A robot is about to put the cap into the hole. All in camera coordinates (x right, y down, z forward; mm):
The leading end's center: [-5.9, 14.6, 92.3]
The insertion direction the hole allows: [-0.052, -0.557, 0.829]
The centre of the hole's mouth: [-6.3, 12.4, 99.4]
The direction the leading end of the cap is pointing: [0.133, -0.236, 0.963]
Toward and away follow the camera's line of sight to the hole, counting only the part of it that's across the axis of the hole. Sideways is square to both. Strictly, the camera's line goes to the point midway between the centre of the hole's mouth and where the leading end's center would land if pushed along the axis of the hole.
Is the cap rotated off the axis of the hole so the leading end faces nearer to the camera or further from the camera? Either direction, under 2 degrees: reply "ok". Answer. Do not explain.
further
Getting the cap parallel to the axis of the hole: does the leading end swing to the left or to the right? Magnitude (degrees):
11 degrees left
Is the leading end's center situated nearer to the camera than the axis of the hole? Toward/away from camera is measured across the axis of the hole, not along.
yes
